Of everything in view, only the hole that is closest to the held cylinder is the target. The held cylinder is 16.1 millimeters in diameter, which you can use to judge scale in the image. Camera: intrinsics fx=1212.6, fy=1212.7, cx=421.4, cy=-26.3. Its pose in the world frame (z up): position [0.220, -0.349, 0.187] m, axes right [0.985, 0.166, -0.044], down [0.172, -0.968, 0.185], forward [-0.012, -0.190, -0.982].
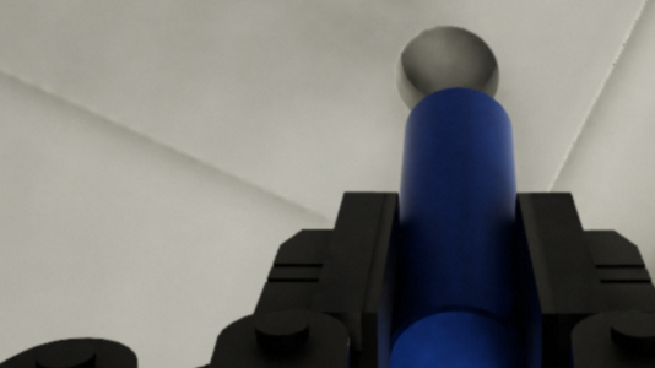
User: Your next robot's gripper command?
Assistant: Swing the held cylinder's rear end 14 degrees towards the camera, pivoting on its leading end. Shift the held cylinder 2.4 mm left and 3.3 mm towards the camera. Then slide it straight in.
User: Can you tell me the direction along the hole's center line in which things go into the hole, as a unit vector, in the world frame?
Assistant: [0.00, 0.00, -1.00]
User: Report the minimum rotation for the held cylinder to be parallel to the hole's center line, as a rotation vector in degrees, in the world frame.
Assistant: [-13, -3, 0]
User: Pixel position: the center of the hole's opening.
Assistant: (446, 76)
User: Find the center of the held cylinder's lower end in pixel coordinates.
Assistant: (458, 132)
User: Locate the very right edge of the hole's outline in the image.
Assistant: (498, 79)
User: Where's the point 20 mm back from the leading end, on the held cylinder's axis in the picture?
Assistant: (458, 211)
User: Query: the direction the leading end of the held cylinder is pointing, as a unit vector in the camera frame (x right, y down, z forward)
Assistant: [0.03, -0.41, 0.91]
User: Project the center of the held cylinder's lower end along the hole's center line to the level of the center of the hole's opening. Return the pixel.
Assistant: (460, 96)
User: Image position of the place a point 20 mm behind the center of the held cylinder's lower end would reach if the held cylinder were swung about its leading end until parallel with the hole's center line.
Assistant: (456, 180)
